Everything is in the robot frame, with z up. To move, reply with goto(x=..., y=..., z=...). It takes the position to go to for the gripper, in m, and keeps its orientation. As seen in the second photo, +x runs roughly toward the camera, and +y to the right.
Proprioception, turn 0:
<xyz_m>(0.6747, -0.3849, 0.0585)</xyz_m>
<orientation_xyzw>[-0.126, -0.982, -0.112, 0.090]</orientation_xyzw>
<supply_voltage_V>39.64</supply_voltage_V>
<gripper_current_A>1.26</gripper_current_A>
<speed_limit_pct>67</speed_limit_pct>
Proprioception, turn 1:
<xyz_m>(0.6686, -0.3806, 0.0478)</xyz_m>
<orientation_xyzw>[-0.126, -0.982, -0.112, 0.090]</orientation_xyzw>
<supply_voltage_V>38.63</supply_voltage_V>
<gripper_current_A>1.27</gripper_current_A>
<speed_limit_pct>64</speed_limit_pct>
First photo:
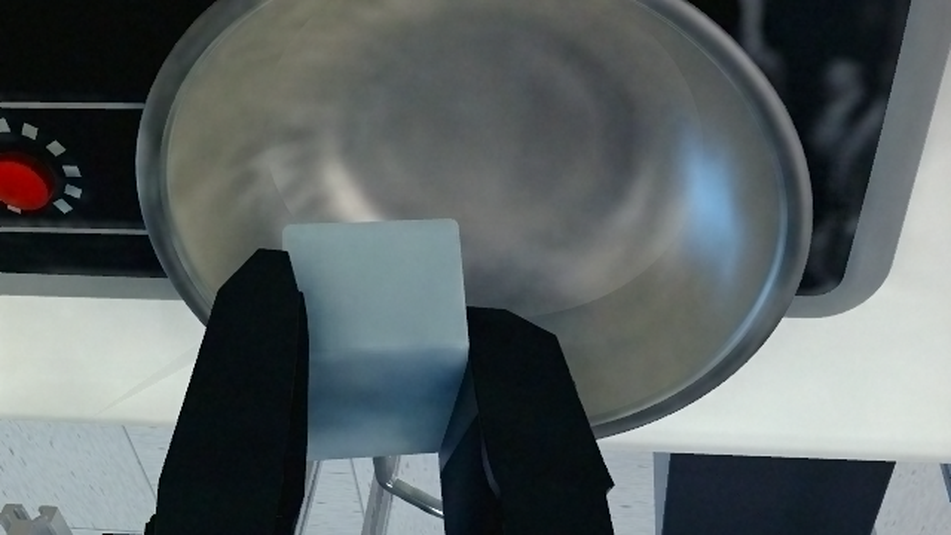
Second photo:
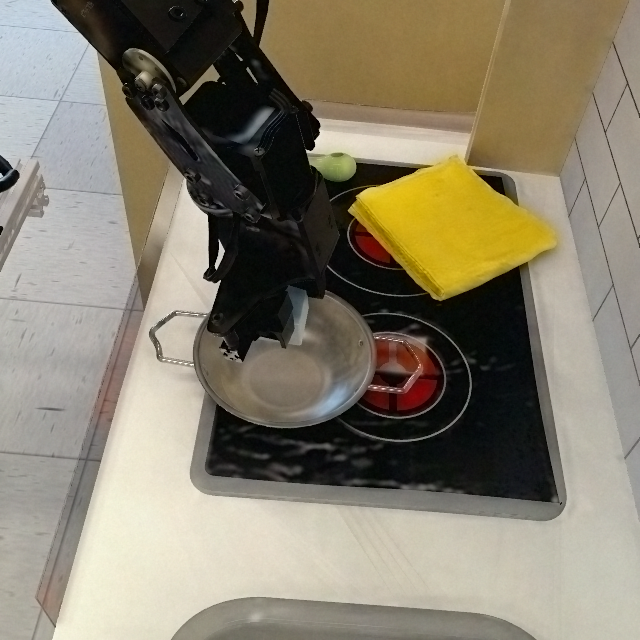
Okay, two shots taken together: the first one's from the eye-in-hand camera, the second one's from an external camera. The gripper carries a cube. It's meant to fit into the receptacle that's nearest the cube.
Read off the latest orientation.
[-0.126, -0.982, -0.112, 0.090]
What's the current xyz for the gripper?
(0.6686, -0.3806, 0.0478)
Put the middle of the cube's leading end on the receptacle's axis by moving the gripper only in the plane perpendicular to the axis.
goto(x=0.6817, y=-0.3769, z=0.0478)
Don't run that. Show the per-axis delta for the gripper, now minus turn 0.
(-0.0061, 0.0043, -0.0107)
